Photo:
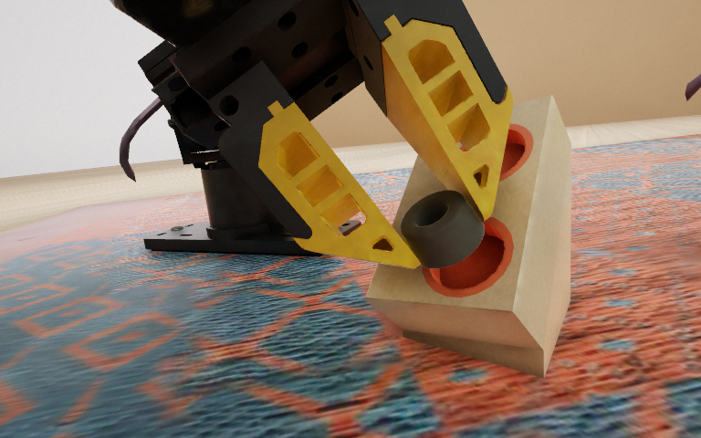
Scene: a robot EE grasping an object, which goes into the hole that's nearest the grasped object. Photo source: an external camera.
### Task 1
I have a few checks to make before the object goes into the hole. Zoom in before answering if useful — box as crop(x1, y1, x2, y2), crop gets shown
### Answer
crop(370, 190, 530, 350)
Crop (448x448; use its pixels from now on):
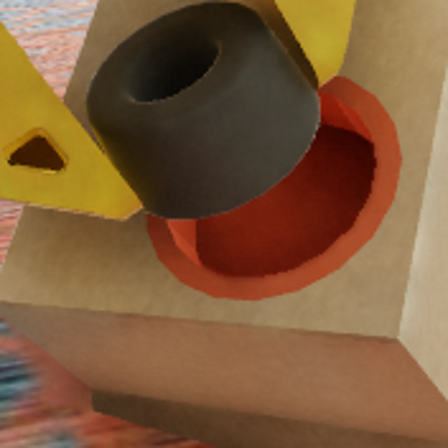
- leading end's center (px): (221, 145)
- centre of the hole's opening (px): (265, 179)
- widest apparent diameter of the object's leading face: 213 px
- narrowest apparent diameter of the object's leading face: 126 px
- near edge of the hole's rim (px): (324, 252)
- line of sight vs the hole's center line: 40.2°
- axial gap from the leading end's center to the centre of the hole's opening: 7 mm
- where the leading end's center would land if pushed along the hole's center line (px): (245, 174)
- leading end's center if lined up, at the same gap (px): (241, 149)
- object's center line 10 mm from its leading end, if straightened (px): (183, 99)
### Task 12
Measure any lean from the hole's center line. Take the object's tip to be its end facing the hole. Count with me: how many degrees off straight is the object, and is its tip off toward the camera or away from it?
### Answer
11.1 degrees, toward the camera.
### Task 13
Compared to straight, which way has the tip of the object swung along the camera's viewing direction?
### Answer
Toward the camera
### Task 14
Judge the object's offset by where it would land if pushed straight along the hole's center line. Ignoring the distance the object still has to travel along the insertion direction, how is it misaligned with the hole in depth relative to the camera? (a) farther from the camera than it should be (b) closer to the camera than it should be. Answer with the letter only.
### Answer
a
